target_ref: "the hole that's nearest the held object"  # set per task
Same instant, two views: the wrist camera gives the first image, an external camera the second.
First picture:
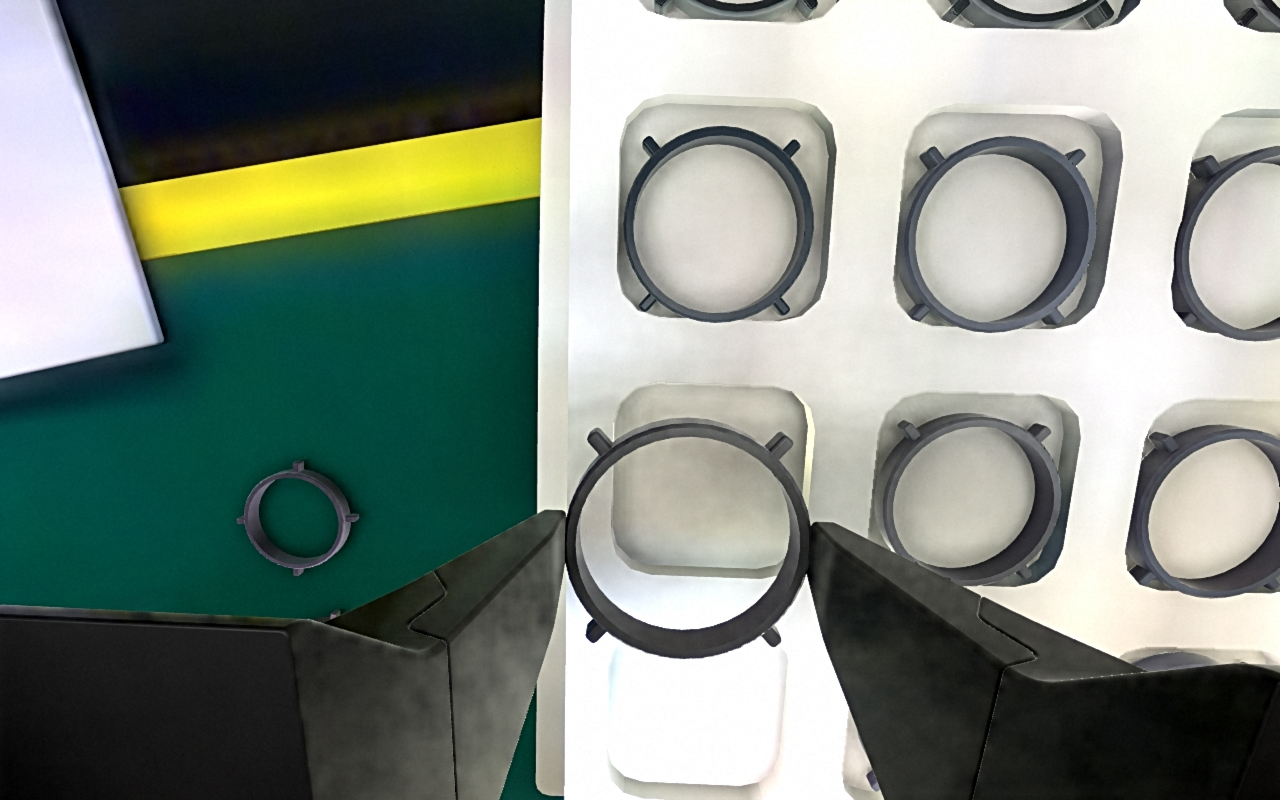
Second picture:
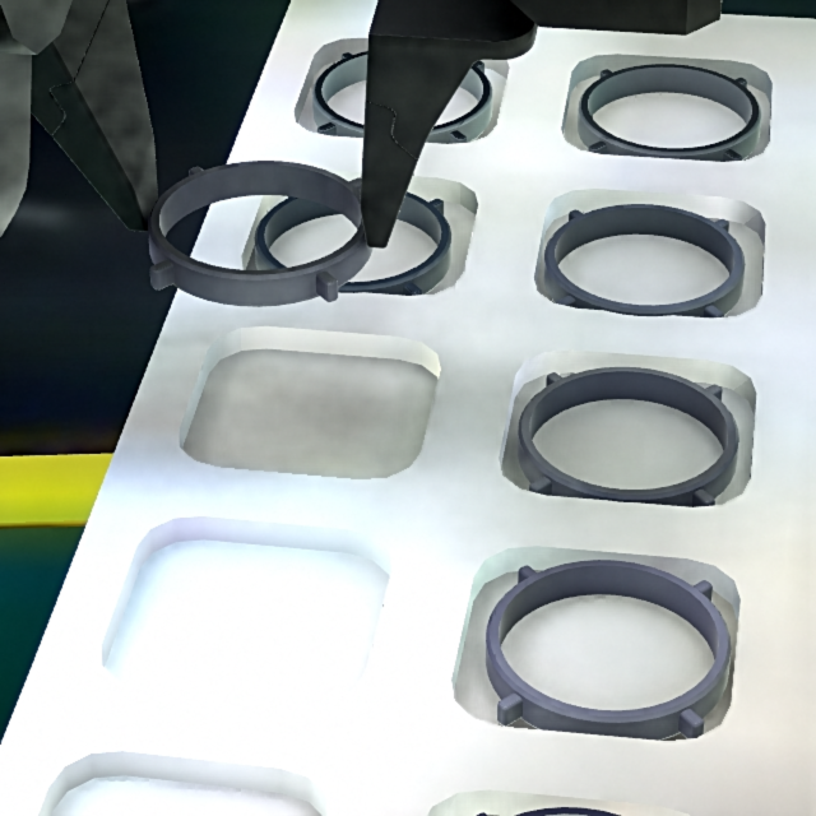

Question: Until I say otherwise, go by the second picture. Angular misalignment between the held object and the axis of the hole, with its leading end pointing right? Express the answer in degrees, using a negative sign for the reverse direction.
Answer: -0.2
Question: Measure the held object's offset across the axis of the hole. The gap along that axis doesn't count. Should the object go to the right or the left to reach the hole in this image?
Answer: The right
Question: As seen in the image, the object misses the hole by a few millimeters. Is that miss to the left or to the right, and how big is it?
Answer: To the left, 9 mm
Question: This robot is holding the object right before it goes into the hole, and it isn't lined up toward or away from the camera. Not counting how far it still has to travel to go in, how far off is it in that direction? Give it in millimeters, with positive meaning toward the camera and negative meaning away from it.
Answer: -3 mm
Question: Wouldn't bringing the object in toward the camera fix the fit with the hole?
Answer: Yes
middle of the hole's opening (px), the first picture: (710, 482)
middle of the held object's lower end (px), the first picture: (684, 531)
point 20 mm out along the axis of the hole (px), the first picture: (720, 508)
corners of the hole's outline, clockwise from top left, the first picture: (613, 379), (818, 386), (803, 581), (608, 574)
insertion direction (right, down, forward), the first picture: [0.01, -0.15, 0.99]
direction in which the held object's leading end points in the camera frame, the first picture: [0.00, -0.14, 0.99]
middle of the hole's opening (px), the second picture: (311, 400)
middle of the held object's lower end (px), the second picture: (261, 246)
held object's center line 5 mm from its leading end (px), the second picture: (261, 226)
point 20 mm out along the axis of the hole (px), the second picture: (308, 322)
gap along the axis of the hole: 38 mm
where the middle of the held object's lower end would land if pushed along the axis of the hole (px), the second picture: (268, 393)
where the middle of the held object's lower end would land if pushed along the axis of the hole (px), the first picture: (674, 478)
